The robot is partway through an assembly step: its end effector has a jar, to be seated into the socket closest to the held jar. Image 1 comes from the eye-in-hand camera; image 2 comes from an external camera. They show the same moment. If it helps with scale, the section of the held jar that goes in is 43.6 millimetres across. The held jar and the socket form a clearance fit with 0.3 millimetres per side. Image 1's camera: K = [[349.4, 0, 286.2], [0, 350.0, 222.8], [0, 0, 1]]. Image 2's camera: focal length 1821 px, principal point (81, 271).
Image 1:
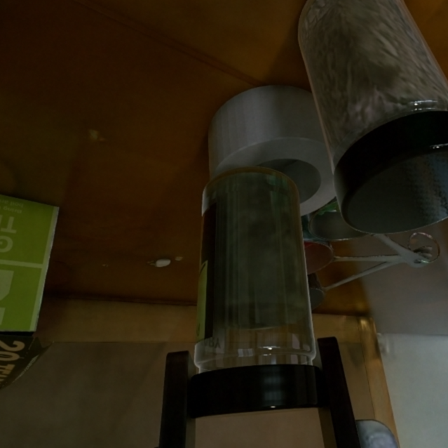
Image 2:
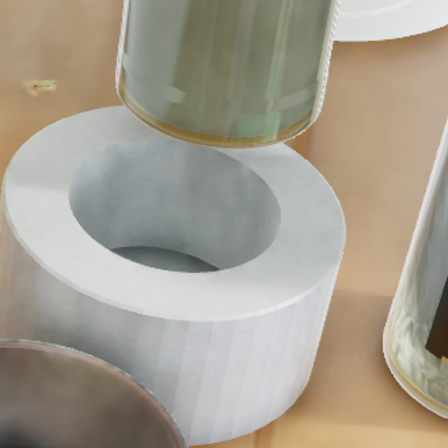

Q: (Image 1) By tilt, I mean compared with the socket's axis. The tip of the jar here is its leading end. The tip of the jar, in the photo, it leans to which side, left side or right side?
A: right
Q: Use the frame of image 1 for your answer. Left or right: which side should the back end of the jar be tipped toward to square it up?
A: Right
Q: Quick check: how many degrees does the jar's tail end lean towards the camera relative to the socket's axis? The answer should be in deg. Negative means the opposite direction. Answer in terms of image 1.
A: 0
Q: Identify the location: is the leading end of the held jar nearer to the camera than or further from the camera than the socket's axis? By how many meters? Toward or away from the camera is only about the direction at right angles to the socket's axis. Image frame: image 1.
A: 0.0162 m nearer
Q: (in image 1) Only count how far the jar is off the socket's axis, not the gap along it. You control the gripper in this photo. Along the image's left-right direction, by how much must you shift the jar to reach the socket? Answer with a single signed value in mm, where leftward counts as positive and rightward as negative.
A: -14.3 mm
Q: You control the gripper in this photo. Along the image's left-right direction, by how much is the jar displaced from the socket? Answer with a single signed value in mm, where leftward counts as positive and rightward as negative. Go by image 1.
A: +14.3 mm
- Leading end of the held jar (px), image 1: (251, 193)
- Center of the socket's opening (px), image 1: (279, 186)
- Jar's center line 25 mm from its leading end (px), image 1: (252, 242)
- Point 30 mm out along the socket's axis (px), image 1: (287, 236)
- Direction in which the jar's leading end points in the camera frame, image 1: [-0.07, -0.87, 0.49]
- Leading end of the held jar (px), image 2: (217, 97)
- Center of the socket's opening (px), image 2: (174, 203)
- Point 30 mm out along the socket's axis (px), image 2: (197, 82)
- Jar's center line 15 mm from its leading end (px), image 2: (226, 34)
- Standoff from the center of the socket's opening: 0.0135 m
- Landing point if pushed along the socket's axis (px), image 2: (207, 148)
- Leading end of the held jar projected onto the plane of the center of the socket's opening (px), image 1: (248, 170)
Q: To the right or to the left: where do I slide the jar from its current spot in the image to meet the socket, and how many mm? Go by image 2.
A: To the left, 4.7 mm
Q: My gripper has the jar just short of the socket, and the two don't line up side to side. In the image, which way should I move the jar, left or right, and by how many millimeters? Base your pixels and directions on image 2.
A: Left, 4.7 mm
